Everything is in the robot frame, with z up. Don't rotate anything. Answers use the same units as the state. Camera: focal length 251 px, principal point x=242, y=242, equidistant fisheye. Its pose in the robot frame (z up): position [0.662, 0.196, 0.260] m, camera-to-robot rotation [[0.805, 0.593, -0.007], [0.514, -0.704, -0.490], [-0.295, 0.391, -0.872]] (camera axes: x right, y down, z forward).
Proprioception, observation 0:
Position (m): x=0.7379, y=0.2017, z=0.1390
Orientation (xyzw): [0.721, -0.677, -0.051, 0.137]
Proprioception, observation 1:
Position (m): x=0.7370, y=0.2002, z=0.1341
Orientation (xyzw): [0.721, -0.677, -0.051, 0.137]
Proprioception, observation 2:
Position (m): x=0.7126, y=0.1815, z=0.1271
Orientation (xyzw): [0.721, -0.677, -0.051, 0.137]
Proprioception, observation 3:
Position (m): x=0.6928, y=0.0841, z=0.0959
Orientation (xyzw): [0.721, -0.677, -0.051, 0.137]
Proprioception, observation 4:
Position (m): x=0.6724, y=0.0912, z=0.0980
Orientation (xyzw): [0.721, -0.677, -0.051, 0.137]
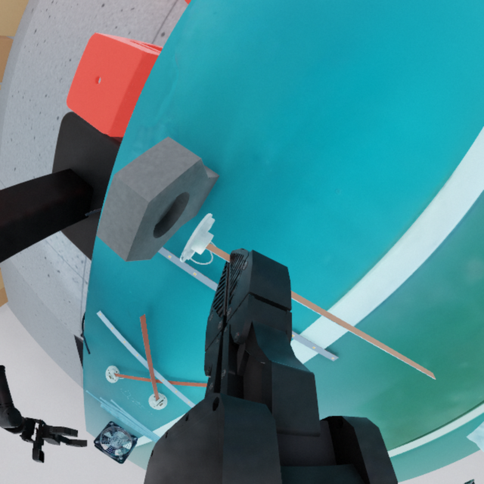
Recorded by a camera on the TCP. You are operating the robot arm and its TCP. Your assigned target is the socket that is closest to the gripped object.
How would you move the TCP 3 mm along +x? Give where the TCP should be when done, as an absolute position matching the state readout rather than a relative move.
x=0.6754, y=0.0912, z=0.0980

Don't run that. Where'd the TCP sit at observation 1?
x=0.7370, y=0.2002, z=0.1341
